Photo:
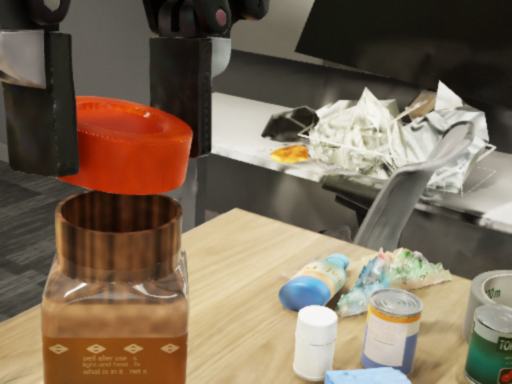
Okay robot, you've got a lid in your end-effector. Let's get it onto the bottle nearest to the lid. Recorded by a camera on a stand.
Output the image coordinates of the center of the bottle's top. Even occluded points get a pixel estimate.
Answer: (119, 209)
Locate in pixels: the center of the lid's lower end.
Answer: (111, 165)
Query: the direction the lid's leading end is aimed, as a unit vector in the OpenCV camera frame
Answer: [-0.22, 0.92, 0.33]
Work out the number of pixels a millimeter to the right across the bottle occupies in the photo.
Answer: 3.4
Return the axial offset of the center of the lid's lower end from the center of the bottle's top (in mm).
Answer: 12 mm
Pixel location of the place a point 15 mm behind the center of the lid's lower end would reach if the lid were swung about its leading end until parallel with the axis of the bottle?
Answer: (111, 117)
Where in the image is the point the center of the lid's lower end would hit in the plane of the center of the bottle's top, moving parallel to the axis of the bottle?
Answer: (111, 203)
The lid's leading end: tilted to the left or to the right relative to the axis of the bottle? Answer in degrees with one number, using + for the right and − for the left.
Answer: -9
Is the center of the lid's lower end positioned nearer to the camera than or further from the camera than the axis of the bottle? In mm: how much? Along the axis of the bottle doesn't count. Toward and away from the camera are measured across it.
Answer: Further, 5 mm
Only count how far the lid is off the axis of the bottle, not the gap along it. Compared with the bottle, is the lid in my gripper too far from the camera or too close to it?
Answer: It's too far from the camera.
